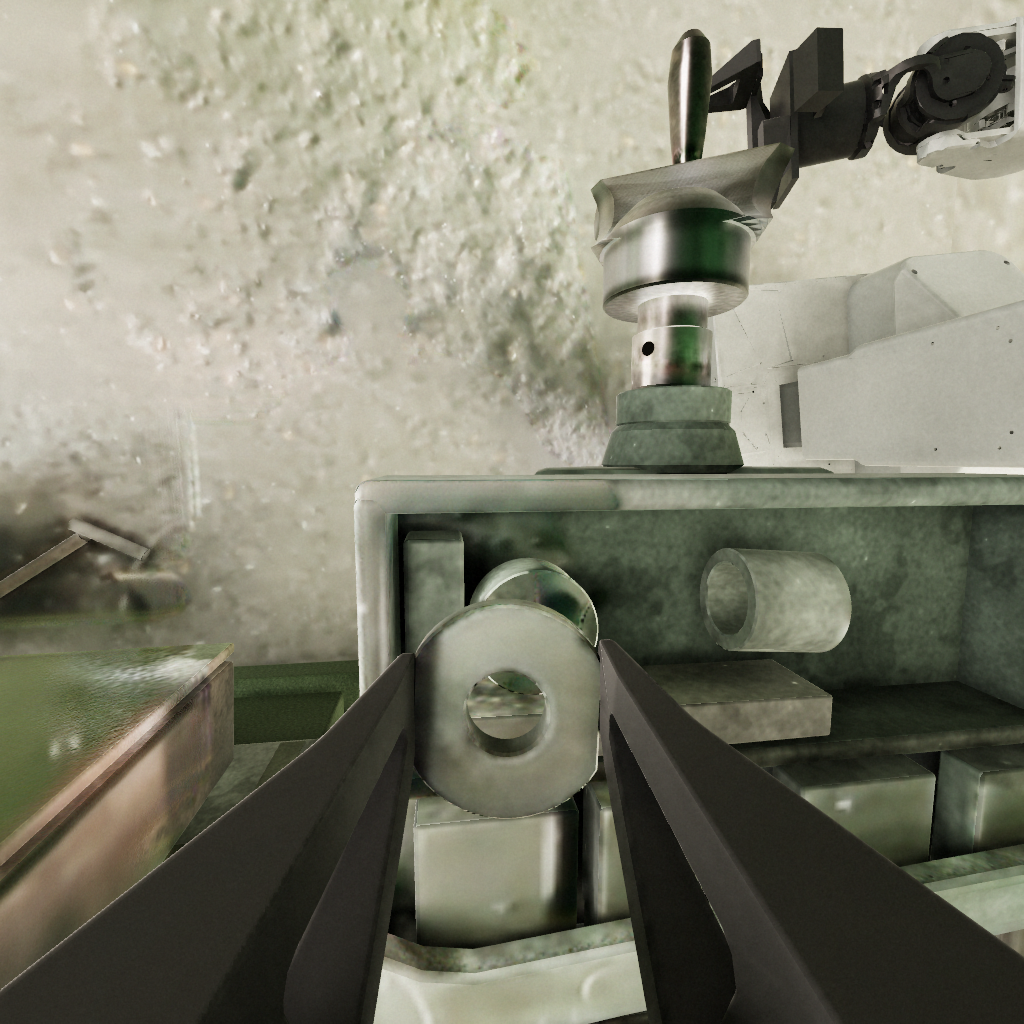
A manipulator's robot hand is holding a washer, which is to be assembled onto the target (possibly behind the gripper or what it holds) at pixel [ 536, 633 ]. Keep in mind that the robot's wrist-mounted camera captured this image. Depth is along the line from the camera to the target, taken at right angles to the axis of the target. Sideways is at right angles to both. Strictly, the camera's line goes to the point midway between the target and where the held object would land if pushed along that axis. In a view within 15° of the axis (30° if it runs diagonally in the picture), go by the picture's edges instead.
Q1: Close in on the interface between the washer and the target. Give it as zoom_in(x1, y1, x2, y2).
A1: zoom_in(350, 520, 700, 870)
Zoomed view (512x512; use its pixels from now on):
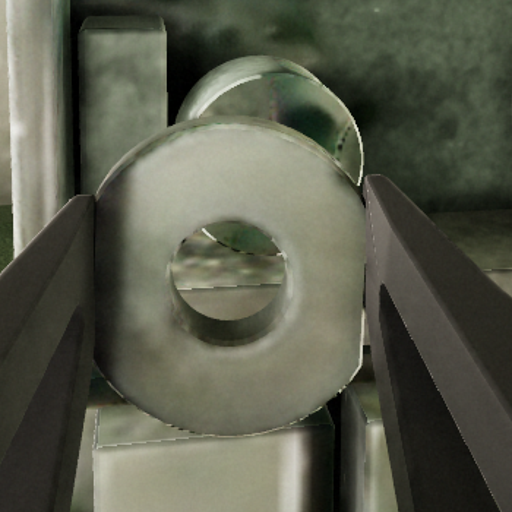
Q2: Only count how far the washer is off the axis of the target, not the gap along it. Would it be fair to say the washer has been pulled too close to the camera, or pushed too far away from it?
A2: pulled
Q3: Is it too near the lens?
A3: Yes
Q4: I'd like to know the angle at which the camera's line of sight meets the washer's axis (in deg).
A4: 23
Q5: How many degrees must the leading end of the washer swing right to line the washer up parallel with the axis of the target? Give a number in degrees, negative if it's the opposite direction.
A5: -6
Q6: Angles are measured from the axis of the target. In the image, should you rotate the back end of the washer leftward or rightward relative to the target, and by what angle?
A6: Rightward, 6°
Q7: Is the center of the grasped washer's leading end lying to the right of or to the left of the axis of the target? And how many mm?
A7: 13.8 mm left
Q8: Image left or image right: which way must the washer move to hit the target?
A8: Image right
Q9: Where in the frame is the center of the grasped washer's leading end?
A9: (228, 263)
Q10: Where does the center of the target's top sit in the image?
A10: (272, 166)
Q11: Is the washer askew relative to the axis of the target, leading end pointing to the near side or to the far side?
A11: Far side
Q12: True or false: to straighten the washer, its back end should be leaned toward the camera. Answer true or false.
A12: false
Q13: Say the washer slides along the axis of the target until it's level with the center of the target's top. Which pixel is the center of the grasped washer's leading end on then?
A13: (203, 168)
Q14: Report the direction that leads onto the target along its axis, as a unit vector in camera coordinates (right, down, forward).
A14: [-0.14, -0.10, 0.99]
